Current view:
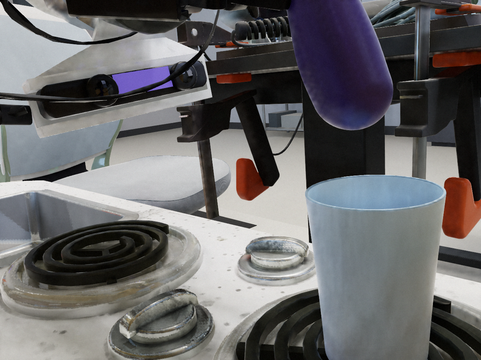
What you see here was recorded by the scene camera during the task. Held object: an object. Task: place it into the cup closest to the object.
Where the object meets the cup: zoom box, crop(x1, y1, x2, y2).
crop(180, 0, 470, 290)
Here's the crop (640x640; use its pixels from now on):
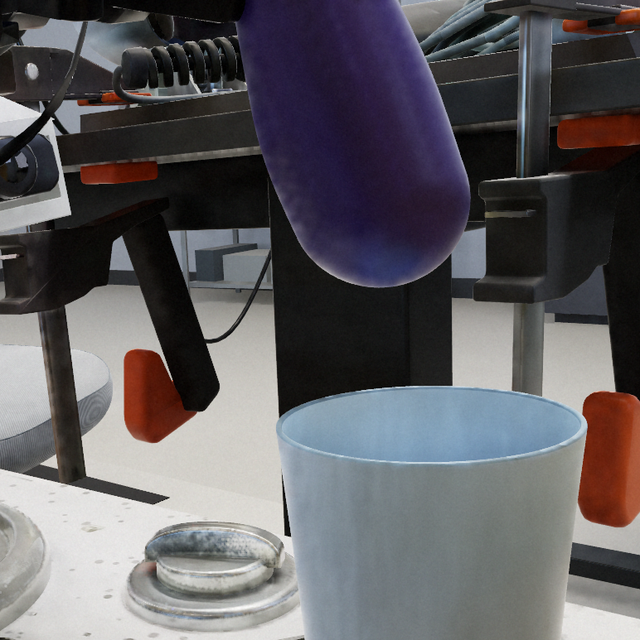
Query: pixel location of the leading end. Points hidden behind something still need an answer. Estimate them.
(408, 282)
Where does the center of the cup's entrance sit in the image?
(424, 419)
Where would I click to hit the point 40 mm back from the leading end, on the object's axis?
(335, 63)
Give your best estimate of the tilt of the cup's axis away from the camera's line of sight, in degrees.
75°
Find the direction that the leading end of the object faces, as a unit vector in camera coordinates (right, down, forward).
[0.30, 0.95, -0.05]
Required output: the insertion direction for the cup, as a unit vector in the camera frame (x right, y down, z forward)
[0.08, 0.97, 0.23]
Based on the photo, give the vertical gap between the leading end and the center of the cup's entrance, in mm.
21 mm
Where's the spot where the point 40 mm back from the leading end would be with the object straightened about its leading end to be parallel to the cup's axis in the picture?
(404, 35)
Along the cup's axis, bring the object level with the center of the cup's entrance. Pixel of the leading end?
(410, 402)
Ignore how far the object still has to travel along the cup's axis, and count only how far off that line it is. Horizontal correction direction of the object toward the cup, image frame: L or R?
R
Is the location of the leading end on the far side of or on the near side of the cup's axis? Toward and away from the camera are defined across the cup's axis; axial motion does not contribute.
Far side
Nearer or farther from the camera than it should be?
farther
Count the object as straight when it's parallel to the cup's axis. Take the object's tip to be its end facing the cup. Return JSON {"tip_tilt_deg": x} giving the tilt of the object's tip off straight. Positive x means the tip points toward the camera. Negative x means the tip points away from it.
{"tip_tilt_deg": 12}
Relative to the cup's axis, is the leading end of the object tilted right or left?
Right
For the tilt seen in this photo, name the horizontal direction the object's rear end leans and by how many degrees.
Left, 17°
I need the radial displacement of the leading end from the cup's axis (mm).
12 mm
